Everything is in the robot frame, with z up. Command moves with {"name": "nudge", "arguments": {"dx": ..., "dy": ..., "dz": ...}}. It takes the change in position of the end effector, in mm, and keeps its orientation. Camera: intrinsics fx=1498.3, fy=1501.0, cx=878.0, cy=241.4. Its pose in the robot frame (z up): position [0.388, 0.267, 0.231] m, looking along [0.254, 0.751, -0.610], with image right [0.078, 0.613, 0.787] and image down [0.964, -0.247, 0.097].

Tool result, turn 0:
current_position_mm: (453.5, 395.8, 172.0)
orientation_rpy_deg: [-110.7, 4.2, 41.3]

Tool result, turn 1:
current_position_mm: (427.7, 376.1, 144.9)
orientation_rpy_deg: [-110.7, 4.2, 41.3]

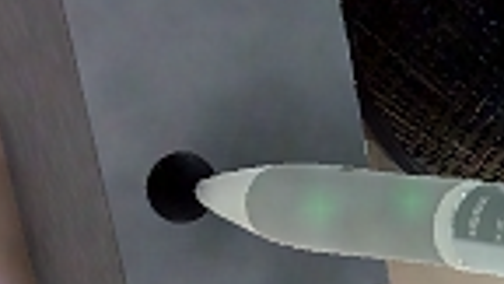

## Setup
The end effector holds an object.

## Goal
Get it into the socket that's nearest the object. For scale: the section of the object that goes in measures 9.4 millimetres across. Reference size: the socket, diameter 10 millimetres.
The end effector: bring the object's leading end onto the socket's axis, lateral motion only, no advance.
{"name": "nudge", "arguments": {"dx": 0.0, "dy": 0.2, "dz": 0.0}}
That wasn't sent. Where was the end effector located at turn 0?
(453.5, 395.8, 172.0)
